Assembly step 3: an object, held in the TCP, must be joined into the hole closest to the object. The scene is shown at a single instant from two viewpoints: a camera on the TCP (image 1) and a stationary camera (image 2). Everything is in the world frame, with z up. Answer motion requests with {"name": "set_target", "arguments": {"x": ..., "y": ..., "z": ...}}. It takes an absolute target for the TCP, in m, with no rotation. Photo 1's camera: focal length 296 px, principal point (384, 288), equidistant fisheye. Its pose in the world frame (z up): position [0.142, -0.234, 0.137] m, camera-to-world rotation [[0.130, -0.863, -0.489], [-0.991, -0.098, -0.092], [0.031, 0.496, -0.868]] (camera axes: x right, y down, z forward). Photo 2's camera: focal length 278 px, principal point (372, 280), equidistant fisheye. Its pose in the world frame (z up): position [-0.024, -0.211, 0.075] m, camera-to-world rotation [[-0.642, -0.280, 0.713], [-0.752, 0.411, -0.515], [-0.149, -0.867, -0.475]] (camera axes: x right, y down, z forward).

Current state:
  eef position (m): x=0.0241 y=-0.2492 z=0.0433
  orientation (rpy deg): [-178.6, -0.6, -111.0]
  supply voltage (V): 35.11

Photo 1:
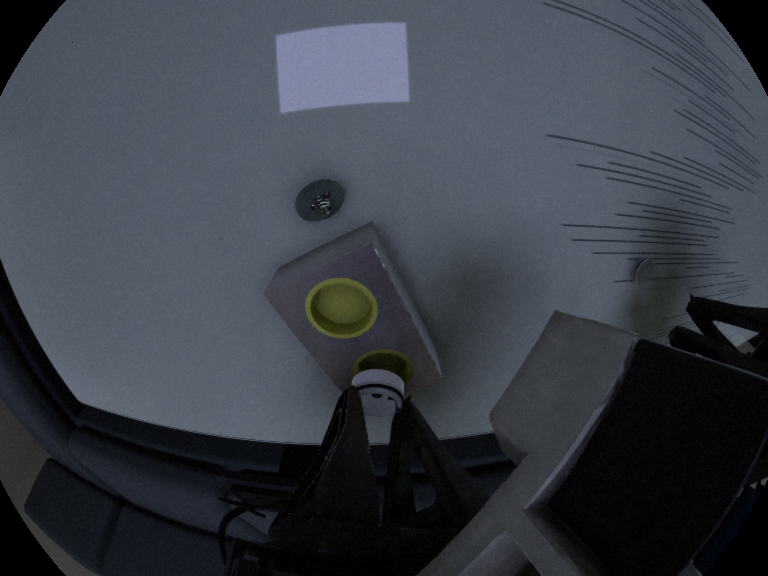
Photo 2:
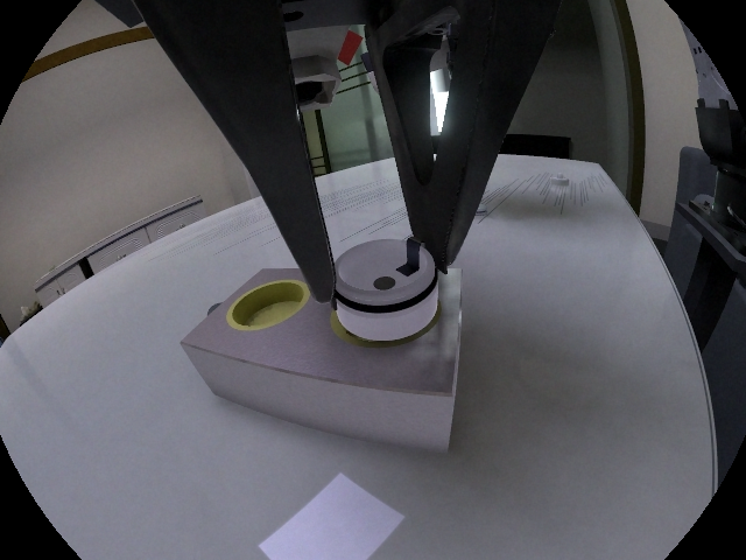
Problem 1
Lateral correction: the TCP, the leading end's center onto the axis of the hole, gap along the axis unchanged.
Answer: {"name": "set_target", "arguments": {"x": 0.0283, "y": -0.2516, "z": 0.0433}}

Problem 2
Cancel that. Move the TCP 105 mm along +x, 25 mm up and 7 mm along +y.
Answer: {"name": "set_target", "arguments": {"x": 0.1291, "y": -0.2422, "z": 0.0683}}
